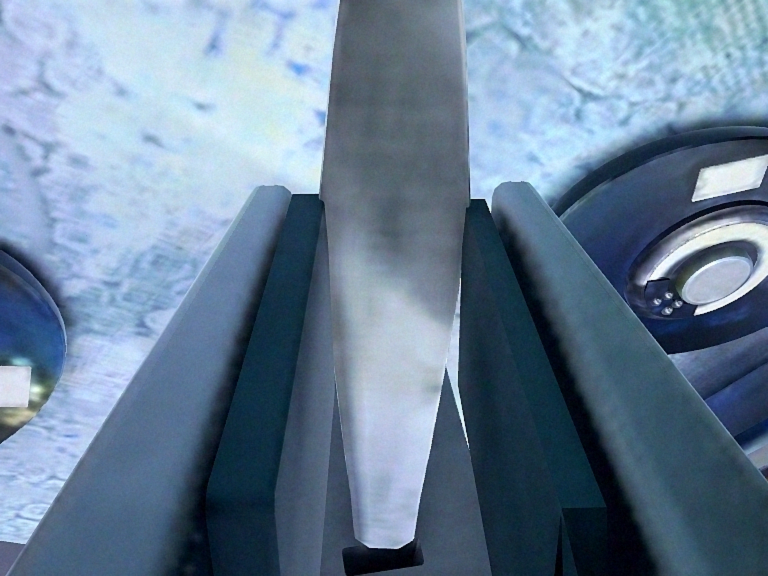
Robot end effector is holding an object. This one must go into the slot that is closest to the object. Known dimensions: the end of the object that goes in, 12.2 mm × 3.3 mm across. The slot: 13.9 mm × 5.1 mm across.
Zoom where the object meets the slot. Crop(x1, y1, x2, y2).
crop(290, 316, 550, 576)
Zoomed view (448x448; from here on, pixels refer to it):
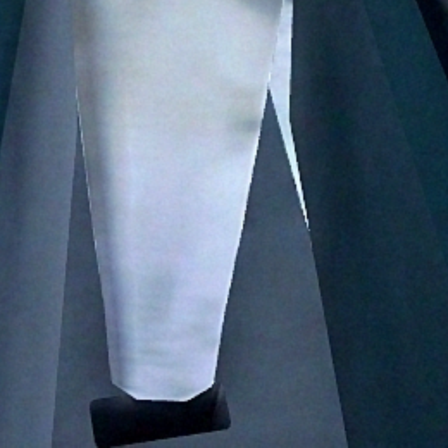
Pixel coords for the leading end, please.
(162, 388)
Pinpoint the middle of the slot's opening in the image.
(160, 414)
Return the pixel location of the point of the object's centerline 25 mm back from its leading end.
(166, 257)
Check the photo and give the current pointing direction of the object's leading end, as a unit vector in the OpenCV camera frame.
[-0.01, 0.66, 0.75]
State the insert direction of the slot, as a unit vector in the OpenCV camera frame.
[-0.07, 0.65, 0.76]
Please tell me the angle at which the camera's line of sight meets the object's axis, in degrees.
24
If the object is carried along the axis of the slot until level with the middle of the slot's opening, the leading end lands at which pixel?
(155, 430)
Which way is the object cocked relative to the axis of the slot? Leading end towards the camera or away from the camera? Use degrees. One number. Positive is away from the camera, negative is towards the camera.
0
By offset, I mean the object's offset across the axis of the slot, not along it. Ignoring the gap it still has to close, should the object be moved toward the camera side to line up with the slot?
No
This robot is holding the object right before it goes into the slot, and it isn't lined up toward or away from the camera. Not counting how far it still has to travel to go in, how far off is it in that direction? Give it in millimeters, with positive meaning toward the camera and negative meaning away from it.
+1.7 mm
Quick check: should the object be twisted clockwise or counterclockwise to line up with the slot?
counterclockwise
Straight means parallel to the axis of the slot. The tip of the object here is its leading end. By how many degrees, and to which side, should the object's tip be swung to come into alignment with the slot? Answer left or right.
3 degrees, left
